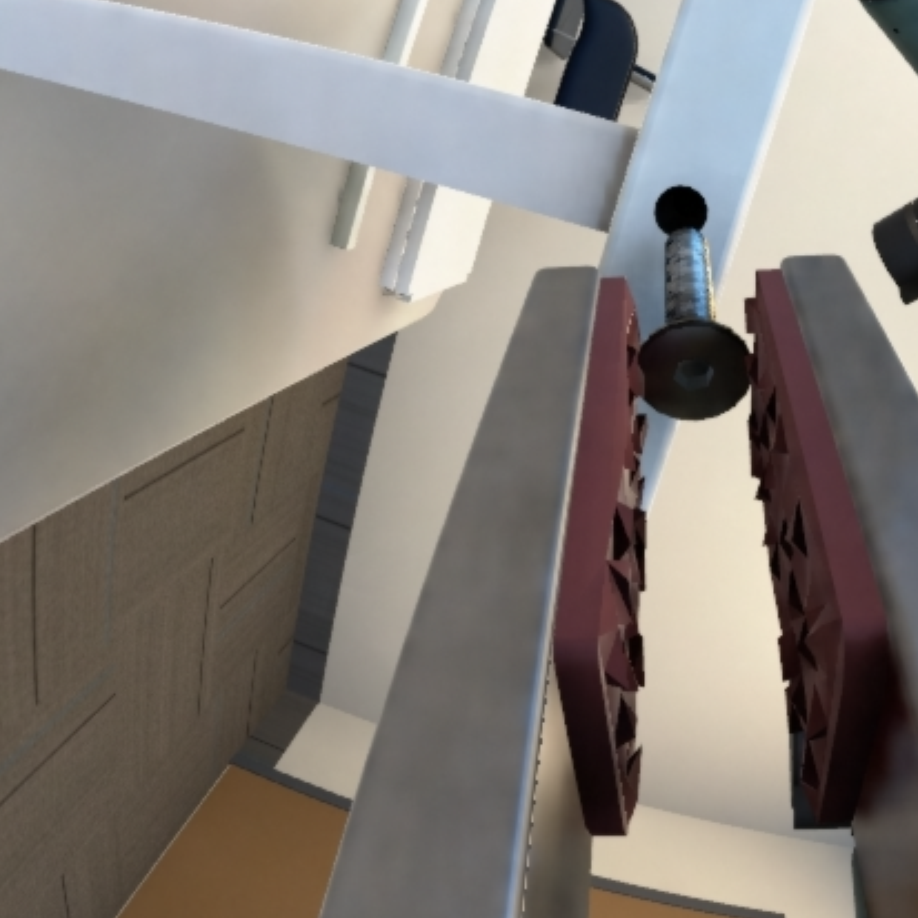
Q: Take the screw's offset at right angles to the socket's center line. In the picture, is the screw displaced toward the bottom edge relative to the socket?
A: Yes
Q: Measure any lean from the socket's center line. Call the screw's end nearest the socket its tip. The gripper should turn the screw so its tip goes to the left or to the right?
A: So the tip goes to the right.
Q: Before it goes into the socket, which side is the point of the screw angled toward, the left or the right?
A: It's angled toward the left.
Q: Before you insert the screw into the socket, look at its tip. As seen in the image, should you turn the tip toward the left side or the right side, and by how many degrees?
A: The right side, 1.8 degrees
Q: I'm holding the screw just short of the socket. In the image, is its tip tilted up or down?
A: Up
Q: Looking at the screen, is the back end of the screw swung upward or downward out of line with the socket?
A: downward
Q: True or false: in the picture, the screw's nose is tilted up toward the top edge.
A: True
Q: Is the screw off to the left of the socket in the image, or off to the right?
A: It's off to the right.
